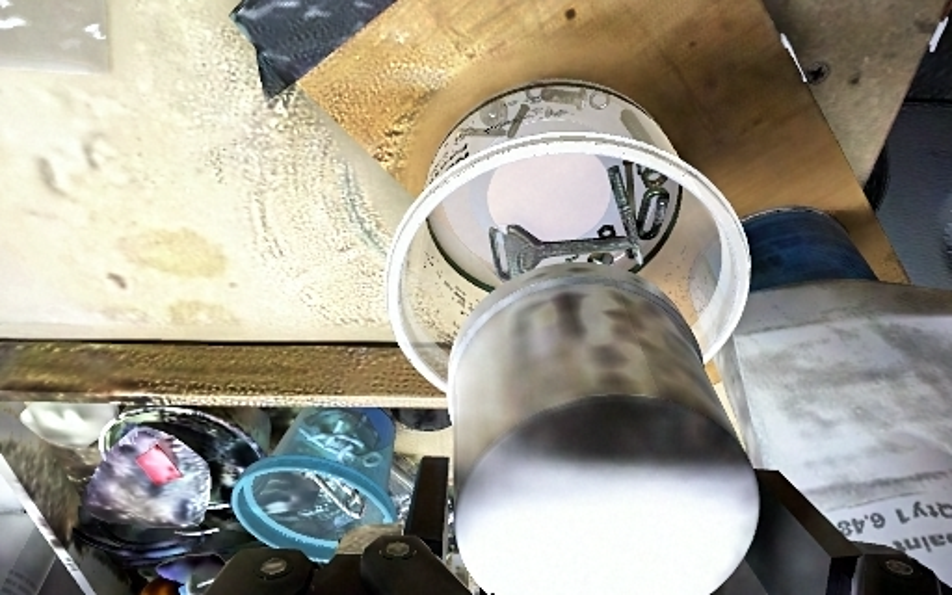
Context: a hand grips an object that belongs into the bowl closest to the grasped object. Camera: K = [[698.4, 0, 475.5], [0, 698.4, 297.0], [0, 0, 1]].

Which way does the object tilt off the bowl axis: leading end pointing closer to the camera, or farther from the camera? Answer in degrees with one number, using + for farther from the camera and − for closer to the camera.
16

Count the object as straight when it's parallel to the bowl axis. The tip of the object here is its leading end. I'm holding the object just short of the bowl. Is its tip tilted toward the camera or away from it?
Away from the camera.

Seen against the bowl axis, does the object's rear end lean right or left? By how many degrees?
Right, 4°

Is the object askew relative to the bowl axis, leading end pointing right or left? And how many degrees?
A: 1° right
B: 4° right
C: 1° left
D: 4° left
D

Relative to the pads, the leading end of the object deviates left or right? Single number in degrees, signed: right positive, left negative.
-1

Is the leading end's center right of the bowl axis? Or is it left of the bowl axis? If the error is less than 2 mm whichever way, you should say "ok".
ok
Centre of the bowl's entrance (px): (562, 304)
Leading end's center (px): (571, 377)
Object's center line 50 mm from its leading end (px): (601, 495)
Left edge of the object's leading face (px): (449, 394)
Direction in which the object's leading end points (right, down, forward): [-0.01, -0.42, 0.91]
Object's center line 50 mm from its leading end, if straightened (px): (591, 537)
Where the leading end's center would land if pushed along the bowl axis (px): (562, 303)
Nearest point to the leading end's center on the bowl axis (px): (571, 377)
